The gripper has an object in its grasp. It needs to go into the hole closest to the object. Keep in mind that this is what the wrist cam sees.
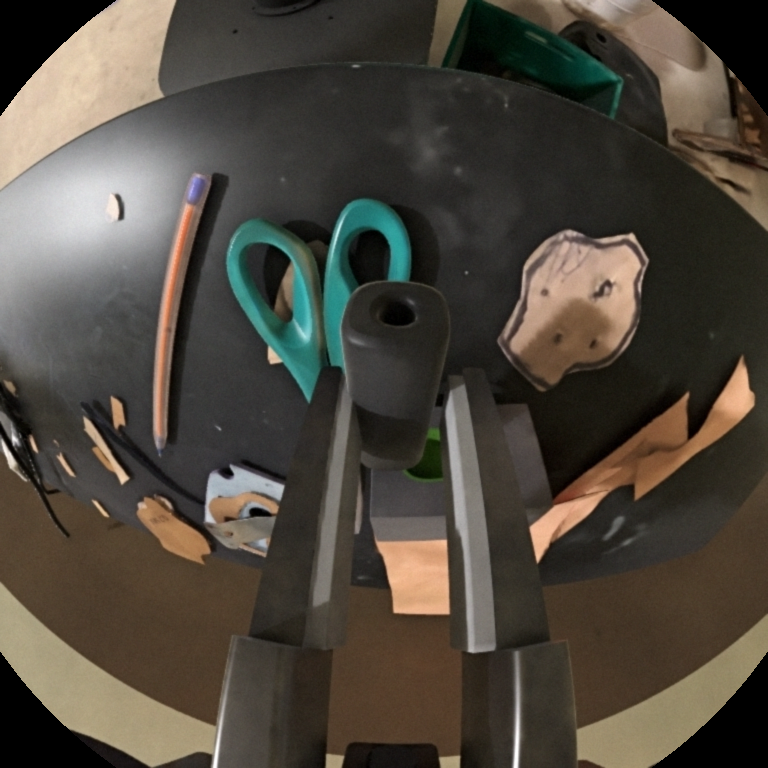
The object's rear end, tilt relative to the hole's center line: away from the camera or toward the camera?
Toward
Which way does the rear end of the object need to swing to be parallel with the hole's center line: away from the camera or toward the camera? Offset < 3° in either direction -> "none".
Away
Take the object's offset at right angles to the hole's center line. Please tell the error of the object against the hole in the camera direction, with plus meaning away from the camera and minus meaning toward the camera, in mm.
-7 mm
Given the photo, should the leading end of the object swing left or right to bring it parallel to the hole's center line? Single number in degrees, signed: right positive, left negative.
4
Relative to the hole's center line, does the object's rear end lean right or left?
Right
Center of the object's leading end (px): (390, 443)
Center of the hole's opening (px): (433, 453)
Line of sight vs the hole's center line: 29°
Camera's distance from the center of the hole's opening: 10.8 cm
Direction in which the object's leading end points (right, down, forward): [-0.02, 0.57, 0.82]
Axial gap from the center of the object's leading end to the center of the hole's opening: 17 mm
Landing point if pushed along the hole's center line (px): (392, 469)
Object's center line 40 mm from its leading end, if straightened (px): (382, 330)
